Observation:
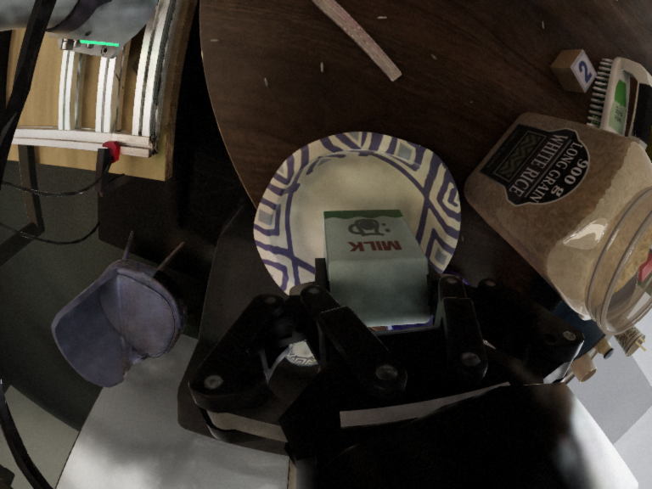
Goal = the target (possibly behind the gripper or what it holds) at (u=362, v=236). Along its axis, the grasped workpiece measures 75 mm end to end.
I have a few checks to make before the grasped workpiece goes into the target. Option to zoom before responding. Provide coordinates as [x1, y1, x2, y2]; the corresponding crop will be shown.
[190, 70, 540, 420]
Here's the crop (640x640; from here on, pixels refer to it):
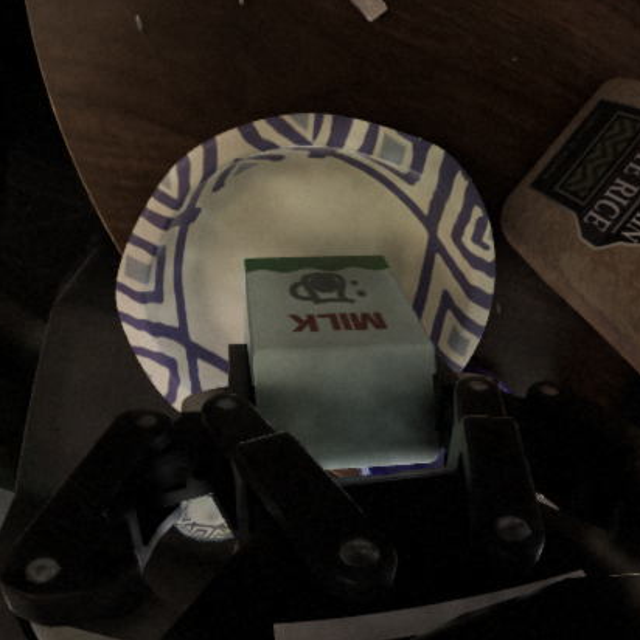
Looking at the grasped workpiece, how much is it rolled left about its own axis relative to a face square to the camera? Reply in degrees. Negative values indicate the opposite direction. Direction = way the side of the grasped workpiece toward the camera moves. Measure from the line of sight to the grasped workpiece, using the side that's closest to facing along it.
-15
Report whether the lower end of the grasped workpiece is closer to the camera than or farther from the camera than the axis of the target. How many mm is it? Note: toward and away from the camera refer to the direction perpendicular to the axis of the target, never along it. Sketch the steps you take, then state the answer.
Leading end at (310, 313), target at (314, 304)
Gap along the axis ≈ 4.6 mm
Pushed straight in, it lands at (308, 307)
Its miss has a component of 1.6 px farther from the camera
Scale that way ≈ 2.29 px/mm
Offset = 1.6 / 2.29 = 0.7 mm
Final answer: 0.7 mm farther
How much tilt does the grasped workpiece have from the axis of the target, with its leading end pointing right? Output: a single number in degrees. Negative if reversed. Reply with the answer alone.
0
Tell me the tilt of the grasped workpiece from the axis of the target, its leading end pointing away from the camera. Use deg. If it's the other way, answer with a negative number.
-6
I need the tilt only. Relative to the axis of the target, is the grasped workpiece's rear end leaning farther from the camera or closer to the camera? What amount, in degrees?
6° farther
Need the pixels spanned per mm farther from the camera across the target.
2.3
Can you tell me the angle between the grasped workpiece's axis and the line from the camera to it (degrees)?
35
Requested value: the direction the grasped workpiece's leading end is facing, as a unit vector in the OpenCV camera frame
[-0.05, -0.56, 0.82]
